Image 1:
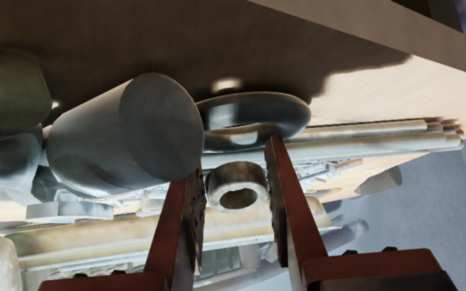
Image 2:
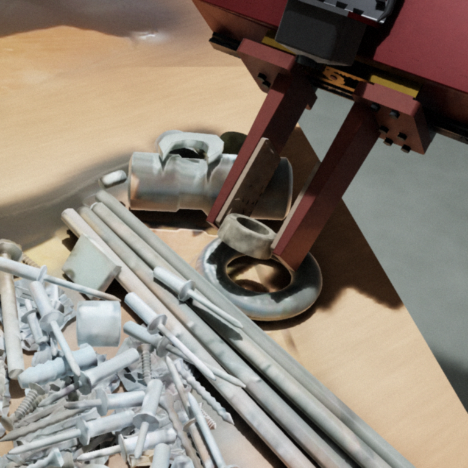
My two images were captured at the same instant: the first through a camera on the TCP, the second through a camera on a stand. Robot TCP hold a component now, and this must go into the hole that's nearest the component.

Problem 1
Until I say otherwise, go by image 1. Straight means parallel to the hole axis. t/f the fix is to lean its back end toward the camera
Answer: false
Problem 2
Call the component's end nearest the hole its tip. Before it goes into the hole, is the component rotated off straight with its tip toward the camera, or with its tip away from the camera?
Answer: It's rotated with its tip away from the camera.
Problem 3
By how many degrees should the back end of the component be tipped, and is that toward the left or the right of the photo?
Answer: 3°, toward the left.
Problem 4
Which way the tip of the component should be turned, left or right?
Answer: It should be turned to the right.
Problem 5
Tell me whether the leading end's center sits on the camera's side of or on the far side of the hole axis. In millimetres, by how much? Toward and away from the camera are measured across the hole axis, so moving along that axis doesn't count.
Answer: far side, 9 mm
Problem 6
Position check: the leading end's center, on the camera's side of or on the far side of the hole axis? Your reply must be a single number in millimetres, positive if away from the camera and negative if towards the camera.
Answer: 9
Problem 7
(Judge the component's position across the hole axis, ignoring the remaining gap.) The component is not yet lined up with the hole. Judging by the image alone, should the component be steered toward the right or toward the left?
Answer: Toward the right
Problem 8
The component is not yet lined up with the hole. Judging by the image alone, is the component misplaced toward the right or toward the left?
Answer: Toward the left
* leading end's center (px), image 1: [235, 180]
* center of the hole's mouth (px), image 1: [240, 138]
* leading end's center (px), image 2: [244, 244]
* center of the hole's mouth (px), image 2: [260, 264]
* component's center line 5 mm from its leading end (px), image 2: [249, 233]
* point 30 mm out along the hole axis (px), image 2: [271, 204]
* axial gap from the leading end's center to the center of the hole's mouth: 13 mm
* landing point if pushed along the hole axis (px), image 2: [239, 270]
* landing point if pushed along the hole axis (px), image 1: [230, 145]
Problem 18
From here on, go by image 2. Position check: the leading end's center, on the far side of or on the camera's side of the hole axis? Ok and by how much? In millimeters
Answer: camera's side, 6 mm
